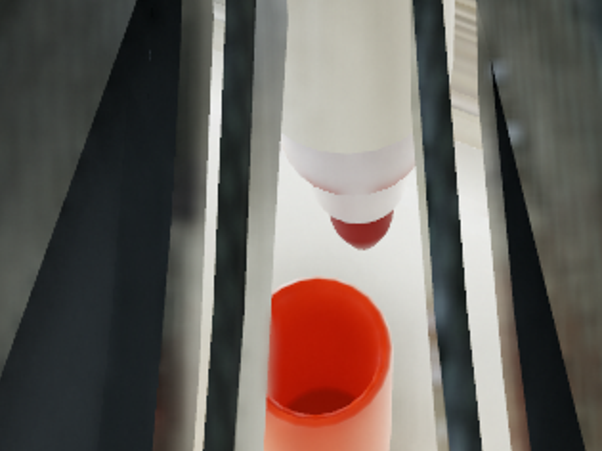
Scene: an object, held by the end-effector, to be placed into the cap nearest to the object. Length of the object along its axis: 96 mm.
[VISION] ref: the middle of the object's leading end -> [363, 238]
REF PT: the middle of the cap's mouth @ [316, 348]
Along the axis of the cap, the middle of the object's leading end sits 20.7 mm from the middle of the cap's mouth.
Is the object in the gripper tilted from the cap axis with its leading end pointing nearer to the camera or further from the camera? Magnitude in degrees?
nearer, 5°
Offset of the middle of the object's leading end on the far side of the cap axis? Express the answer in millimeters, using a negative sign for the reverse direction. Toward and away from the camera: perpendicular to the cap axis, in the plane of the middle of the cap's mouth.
-0.5
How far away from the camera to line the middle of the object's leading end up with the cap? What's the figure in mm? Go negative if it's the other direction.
0.5
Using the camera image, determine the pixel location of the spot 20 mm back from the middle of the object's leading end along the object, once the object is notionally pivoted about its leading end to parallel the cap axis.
[355, 94]
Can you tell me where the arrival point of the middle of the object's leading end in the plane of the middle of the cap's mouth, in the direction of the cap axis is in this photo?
[369, 349]
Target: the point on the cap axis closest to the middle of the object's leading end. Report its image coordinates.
[301, 237]
